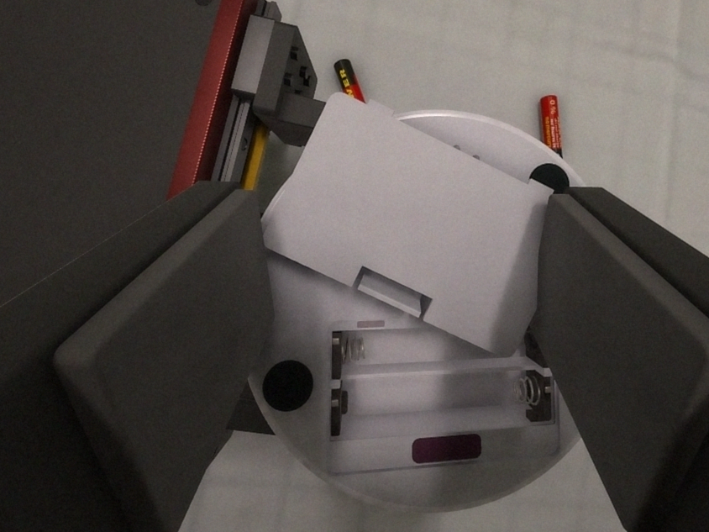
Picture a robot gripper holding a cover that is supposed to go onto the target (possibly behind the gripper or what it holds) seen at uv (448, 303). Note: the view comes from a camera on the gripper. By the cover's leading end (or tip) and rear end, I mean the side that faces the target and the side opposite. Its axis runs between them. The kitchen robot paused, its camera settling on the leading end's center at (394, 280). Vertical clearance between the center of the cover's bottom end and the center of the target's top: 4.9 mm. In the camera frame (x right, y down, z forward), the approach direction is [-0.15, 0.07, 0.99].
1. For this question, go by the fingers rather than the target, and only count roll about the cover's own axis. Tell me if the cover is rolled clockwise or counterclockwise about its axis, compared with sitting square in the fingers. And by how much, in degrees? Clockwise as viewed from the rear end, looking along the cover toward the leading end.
Clockwise, 25 degrees

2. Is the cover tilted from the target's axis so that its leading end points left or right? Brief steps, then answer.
Leading end at (394, 280)
10 mm back along its center line: (394, 293)
If it were straight, that would be at (400, 286)
The difference has a component of 6.1 px left
At about 5.79 px/mm, that's 6.1 / 5.79 = 1.1 mm
Its rear end leans asin(1.1 / 10) = 6° that way, so its leading end points right
Answer: Right

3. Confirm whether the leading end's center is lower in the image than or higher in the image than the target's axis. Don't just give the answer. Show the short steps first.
Leading end at (394, 280), target at (448, 303)
Gap along the axis ≈ 4.9 mm
Pushed straight on, it lands at (392, 277)
Its miss has a component of 27.5 px up in the image
Scale that way ≈ 4.75 px/mm
Offset = 27.5 / 4.75 = 5.8 mm
Answer: Higher

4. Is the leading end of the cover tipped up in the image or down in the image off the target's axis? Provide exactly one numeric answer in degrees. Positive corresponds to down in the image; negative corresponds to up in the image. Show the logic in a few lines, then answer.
Leading end at (394, 280)
10 mm back along its center line: (394, 293)
If it were straight, that would be at (400, 286)
The difference has a component of 6.0 px down in the image
At about 5.9 px/mm, that's 6.0 / 5.9 = 1.0 mm
Its rear end leans asin(1.0 / 10) = 6° that way, so its leading end points up in the image
Answer: -6
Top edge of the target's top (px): (446, 107)
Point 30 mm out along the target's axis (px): (502, 342)
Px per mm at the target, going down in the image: 4.7
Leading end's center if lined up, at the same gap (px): (454, 308)
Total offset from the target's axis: 13.4 mm
